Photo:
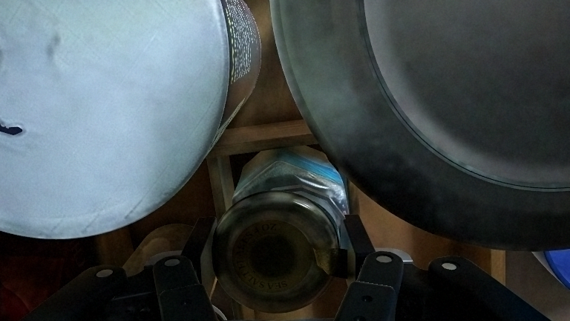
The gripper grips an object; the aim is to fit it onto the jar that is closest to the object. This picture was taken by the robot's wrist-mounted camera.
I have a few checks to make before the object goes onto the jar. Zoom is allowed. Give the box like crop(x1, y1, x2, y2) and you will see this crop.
crop(100, 21, 400, 321)
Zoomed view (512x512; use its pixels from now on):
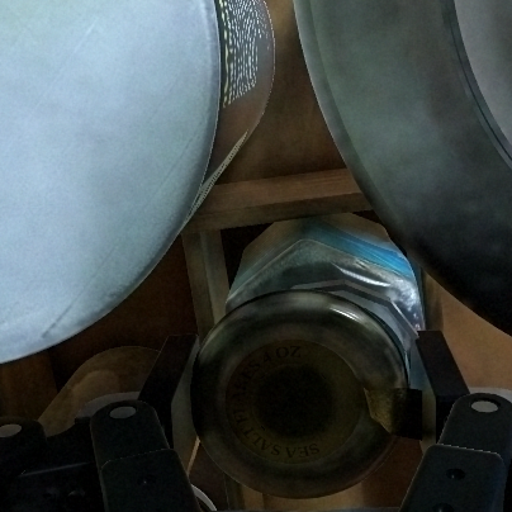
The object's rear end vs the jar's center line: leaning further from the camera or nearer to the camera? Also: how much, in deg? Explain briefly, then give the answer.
If it were straight, the object would be seen about 26° from end-on
It's seen about 26° from end-on
Its rear end leans 26 - 26 = 0°
Answer: 0 deg
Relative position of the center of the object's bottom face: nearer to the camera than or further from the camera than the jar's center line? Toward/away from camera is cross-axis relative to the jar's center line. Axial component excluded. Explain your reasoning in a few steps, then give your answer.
Leading end at [299, 391], jar at [331, 374]
Gap along the axis ≈ 3.0 mm
Pushed straight on, it lands at [299, 385]
Its miss has a component of 11.2 px further from the camera
Scale that way ≈ 3.96 px/mm
Offset = 11.2 / 3.96 = 2.8 mm
Answer: Further
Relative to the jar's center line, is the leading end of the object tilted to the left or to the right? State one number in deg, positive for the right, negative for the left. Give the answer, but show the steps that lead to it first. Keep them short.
Leading end at [299, 391]
10 mm back along its center line: [299, 412]
If it were straight, that would be at [298, 411]
The difference has a component of 0.3 px to the right
At about 4.61 px/mm, that's 0.3 / 4.61 = 0.1 mm
Its rear end leans asin(0.1 / 10) = 1° that way, so its leading end points to the left
Answer: -1
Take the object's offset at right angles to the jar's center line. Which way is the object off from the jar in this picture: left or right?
left
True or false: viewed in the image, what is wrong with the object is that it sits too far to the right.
False
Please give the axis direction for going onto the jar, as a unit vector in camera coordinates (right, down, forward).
[0.00, -0.25, 0.97]
